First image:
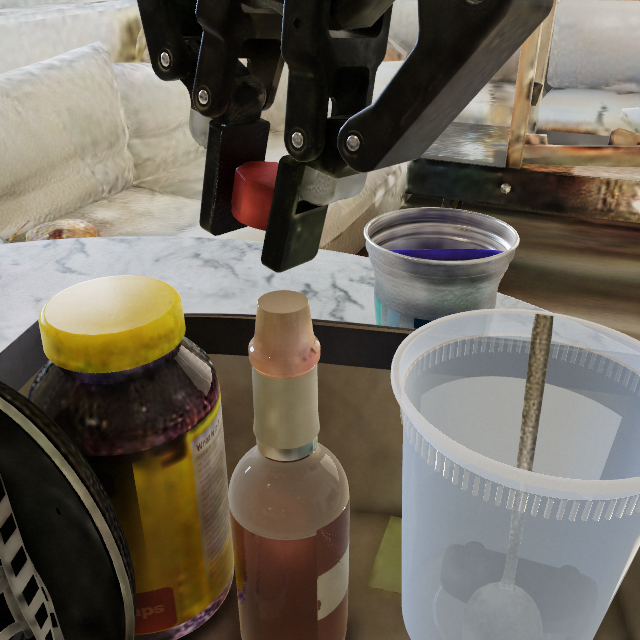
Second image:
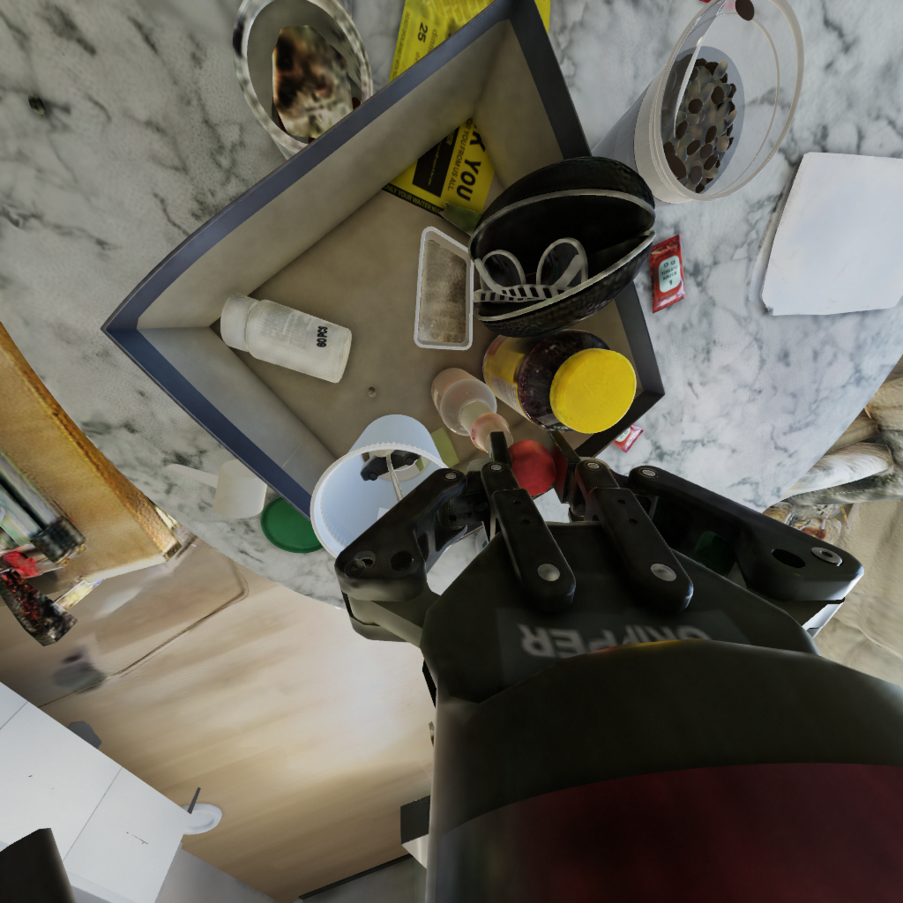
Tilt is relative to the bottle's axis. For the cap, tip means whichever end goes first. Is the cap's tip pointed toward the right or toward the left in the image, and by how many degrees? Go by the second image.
Toward the right, 10°
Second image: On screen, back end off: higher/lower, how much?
Lower, 5°
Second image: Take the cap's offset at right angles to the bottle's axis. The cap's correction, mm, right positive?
-5 mm
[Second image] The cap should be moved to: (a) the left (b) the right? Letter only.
a
